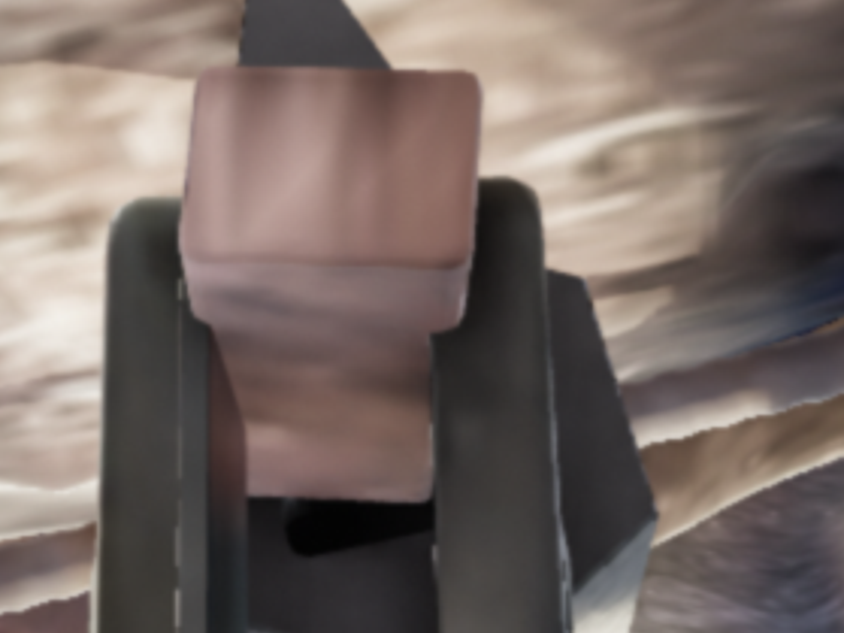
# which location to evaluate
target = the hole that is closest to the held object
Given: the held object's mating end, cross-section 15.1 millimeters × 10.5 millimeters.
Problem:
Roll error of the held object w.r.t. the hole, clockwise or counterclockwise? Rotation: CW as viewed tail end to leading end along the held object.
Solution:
Clockwise
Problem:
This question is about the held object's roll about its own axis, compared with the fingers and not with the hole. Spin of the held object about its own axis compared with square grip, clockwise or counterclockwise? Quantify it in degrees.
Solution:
Clockwise, 4 degrees
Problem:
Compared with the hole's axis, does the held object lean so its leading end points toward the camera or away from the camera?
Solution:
Away
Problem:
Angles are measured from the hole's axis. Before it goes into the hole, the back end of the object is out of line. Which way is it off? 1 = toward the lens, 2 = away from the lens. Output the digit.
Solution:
1
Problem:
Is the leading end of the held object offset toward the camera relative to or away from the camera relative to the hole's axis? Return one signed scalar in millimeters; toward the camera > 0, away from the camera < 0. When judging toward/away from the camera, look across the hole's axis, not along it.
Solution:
0.4
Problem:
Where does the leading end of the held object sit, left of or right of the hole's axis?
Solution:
Left
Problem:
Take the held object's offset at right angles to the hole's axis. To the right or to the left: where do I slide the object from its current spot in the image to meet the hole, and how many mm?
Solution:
To the right, 4.8 mm
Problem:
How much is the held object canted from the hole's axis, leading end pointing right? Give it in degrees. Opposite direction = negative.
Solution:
-1
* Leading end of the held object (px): (332, 432)
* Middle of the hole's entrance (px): (400, 436)
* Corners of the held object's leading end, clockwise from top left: (235, 358), (437, 368), (433, 508), (225, 497)
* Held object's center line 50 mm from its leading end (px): (318, 183)
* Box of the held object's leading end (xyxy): [225, 358, 437, 508]
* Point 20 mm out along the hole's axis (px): (398, 319)
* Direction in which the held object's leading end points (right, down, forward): [0.06, 0.41, 0.91]
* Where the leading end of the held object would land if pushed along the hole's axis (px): (333, 445)
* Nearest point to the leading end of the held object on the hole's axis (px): (400, 423)
